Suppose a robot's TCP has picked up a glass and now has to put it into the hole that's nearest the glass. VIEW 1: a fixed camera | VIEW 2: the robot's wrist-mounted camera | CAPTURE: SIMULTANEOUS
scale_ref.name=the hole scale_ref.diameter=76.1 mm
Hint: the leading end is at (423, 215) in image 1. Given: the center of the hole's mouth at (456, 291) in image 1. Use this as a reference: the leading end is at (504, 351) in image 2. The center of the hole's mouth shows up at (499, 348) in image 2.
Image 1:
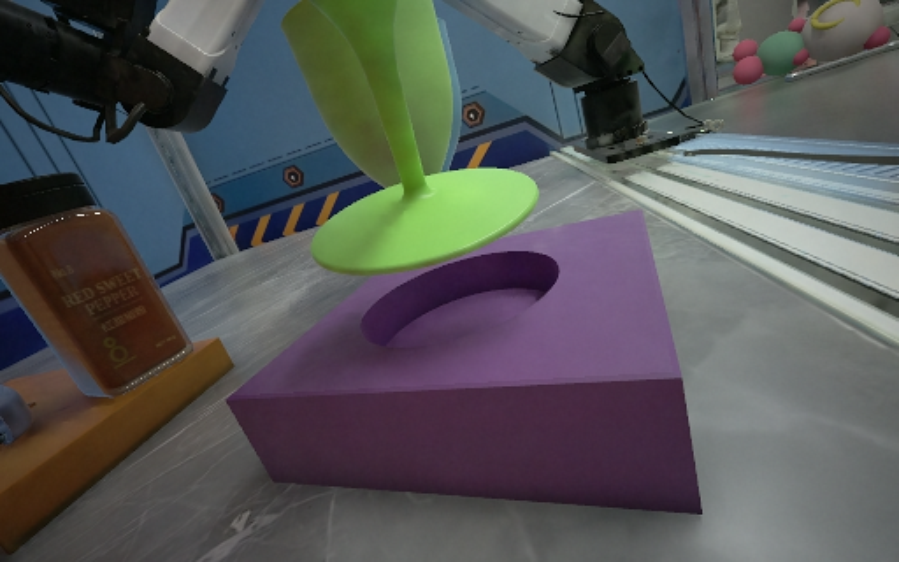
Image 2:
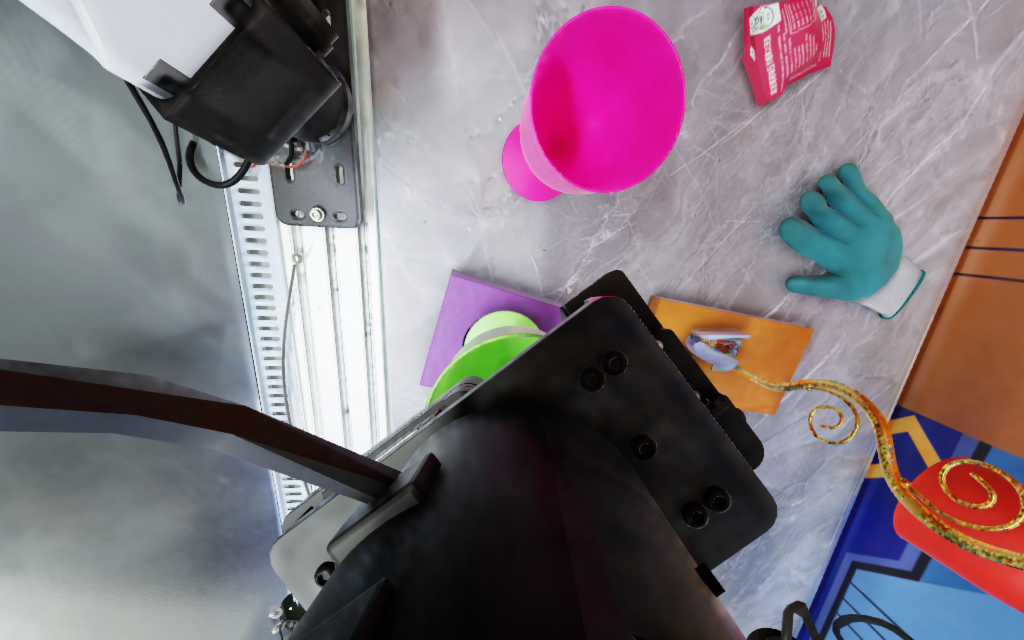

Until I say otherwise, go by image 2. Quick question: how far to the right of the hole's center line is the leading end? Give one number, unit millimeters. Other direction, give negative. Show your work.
Leading end at (504, 351), hole at (499, 348)
Gap along the axis ≈ 32.4 mm
Pushed straight in, it lands at (501, 339)
Its miss has a component of 3.6 px to the right
Scale that way ≈ 0.99 px/mm
Offset = 3.6 / 0.99 = 3.6 mm
=> +3.6
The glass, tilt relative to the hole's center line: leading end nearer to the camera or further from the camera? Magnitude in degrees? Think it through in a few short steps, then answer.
If it were straight, the glass would be seen about 23° from end-on
It's seen about 12° from end-on
Its rear end leans 23 - 12 = 11° nearer to the camera, so its leading end points further from the camera
=> 11° further
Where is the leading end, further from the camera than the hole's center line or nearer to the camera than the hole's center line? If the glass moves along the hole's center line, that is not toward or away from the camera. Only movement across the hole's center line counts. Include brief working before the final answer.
Image 2: leading end at (504, 351), hole at (499, 348)
Image 1: leading end at (423, 215), hole at (456, 291)
Let g be the gap along the axis, d the offset away from image 2's camera, and s the offset to the right in image 2
s ≈ 3.7 mm
In image 2 it looks 3.9 mm out along the axis: 0.38 g + 0.93 d - 0.01 s = 3.9
In image 1 it looks 27.1 mm out along the axis: 0.94 g + 0.34 d - 0.04 s = 27.1
Solving: g = 32.2 mm, d = -8.9 mm
=> nearer
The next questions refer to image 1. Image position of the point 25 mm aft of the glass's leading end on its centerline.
(401, 138)
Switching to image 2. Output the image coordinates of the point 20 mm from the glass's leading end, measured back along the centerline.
(505, 355)
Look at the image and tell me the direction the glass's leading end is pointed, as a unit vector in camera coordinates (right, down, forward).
[-0.06, -0.11, 0.99]
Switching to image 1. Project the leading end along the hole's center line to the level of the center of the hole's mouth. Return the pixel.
(452, 302)
